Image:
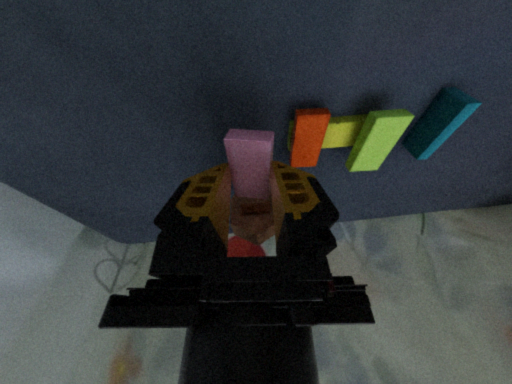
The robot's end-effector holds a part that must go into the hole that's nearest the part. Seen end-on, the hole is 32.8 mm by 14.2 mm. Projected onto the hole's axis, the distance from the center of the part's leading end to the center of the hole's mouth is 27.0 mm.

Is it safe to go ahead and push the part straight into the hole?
Not yet. Turn the part 11.9° anticlockwise, as seen from its back end. Then slide it straight in.
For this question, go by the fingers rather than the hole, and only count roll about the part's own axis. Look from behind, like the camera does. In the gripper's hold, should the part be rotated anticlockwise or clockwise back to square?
It should be rotated anticlockwise by 9.4 degrees.
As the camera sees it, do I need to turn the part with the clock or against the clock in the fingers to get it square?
against
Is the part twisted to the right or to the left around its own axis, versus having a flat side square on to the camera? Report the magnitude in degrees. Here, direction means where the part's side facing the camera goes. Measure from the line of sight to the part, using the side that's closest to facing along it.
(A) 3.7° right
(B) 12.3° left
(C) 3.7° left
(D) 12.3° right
B
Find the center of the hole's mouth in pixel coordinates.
(255, 208)
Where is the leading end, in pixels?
(253, 193)
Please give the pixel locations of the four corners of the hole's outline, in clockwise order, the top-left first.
(239, 204), (269, 202), (271, 213), (239, 216)
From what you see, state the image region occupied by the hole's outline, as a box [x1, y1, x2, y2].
[239, 202, 271, 216]
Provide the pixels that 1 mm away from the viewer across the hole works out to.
0.8
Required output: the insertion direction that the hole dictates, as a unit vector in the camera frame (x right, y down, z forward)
[0.05, 0.60, 0.80]
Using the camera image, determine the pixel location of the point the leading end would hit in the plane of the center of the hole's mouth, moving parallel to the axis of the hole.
(254, 208)
